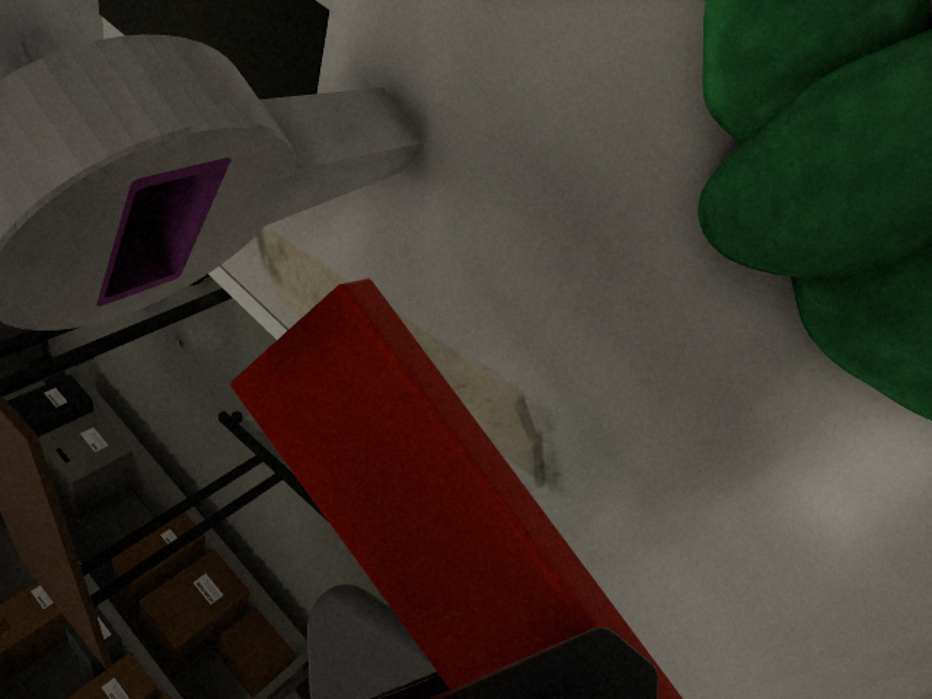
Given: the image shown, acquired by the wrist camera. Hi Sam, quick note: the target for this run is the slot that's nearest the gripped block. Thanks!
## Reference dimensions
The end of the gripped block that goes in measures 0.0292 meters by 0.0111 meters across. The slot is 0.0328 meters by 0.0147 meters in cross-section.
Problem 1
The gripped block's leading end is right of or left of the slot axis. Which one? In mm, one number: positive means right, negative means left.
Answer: 10.1

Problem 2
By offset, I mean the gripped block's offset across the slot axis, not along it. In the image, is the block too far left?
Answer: No

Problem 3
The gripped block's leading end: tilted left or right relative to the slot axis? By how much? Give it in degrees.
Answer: left, 1.1°

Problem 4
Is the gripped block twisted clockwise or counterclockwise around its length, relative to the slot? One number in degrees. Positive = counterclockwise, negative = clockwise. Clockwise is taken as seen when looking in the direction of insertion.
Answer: -25.3

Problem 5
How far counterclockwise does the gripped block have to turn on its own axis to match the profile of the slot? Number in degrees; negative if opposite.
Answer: 25.3

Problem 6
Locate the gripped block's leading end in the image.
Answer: (298,330)

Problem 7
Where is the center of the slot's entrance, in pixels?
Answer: (159,237)

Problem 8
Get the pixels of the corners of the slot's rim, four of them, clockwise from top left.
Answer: (135,189), (222,168), (177,273), (104,298)

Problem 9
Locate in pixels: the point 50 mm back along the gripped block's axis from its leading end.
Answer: (471,566)

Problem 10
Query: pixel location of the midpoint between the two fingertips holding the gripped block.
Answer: (555,660)

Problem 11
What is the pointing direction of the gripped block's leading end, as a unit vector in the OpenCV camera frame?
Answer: [-0.60, -0.80, 0.04]

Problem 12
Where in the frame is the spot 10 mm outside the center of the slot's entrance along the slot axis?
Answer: (192,284)

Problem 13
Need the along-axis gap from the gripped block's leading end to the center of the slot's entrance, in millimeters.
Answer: 26.6 mm

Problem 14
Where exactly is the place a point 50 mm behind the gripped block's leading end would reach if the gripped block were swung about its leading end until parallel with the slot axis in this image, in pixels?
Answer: (467,570)

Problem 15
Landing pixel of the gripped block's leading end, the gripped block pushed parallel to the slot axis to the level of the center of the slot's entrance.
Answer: (211,206)
